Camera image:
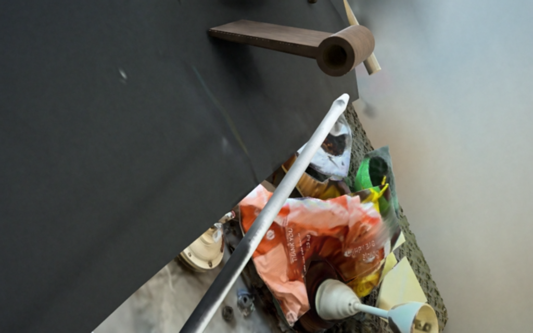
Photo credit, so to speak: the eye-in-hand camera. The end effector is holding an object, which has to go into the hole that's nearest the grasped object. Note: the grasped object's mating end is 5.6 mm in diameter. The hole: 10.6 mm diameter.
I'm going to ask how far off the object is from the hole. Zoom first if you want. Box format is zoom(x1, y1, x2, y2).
zoom(300, 10, 430, 140)
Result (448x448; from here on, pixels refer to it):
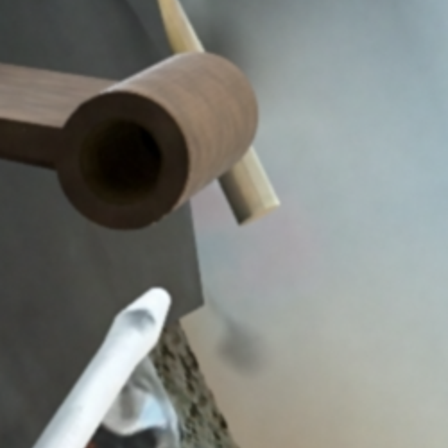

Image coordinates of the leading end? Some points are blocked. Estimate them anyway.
(157, 299)

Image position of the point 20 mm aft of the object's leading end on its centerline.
(120, 358)

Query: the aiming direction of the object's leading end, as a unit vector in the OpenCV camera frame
[0.32, -0.42, 0.85]

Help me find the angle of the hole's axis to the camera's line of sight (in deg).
18

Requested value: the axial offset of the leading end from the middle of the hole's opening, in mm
23.3

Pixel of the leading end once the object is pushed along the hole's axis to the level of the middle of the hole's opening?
(203, 260)

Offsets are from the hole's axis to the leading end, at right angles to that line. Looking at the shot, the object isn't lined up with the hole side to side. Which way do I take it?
Left

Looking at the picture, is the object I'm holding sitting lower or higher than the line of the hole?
lower

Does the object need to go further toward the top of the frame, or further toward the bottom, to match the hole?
Further toward the top

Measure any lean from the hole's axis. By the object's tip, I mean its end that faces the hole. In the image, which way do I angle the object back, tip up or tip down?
Tip down

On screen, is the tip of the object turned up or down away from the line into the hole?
up
